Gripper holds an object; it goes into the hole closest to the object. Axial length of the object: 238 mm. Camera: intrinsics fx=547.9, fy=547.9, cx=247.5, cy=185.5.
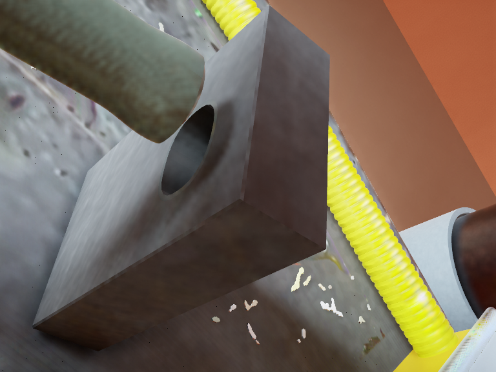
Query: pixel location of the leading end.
(184, 102)
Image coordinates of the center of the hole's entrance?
(187, 148)
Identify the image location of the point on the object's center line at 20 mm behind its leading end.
(113, 57)
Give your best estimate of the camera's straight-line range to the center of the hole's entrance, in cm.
15.3 cm
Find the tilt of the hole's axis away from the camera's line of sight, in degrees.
69
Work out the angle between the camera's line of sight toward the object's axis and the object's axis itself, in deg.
72
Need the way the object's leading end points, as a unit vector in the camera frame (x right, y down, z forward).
[0.76, 0.45, 0.47]
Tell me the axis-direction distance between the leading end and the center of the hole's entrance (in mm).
11.7
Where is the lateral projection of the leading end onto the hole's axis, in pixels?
(151, 127)
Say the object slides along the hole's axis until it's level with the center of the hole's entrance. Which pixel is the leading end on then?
(220, 126)
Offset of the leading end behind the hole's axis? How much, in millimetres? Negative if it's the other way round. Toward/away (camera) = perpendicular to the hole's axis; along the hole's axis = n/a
-12.0
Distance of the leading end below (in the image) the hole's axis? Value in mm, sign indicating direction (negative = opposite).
-9.8
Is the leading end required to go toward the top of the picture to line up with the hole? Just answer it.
no
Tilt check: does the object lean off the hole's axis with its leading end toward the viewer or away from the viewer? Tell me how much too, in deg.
0°
